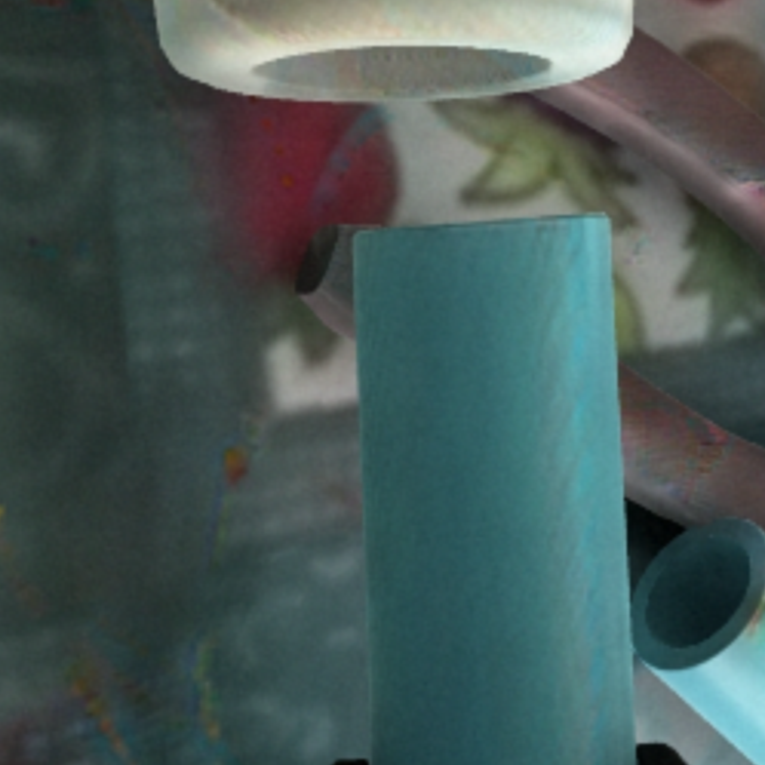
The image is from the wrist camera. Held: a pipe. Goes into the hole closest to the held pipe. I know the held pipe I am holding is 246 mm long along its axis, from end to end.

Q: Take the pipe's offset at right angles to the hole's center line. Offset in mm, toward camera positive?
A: -7 mm

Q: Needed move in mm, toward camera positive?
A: 7 mm

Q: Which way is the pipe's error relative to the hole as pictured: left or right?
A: Right

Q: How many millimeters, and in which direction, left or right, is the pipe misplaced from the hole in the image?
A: 6 mm, right
